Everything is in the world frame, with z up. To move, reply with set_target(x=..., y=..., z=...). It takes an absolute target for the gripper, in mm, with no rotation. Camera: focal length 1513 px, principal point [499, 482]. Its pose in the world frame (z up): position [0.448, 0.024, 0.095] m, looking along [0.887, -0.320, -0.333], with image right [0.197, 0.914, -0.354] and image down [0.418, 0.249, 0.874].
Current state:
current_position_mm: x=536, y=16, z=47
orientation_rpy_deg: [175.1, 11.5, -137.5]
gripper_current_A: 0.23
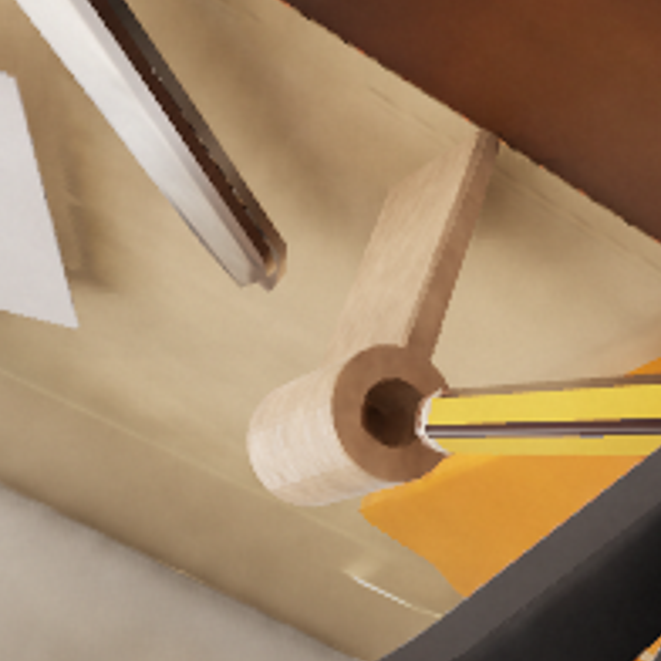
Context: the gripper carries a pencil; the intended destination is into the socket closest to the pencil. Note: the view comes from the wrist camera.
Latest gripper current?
0.23 A
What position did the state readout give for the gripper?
x=536, y=16, z=47
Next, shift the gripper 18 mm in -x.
set_target(x=518, y=16, z=47)
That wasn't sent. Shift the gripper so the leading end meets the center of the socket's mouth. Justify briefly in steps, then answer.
Now at x=536, y=16, z=47
Move by x=5, y=-7, z=-2
x: 536 + 5 = 541
y: 16 - 7 = 9
z: 47 - 2 = 45
Answer: set_target(x=541, y=9, z=45)
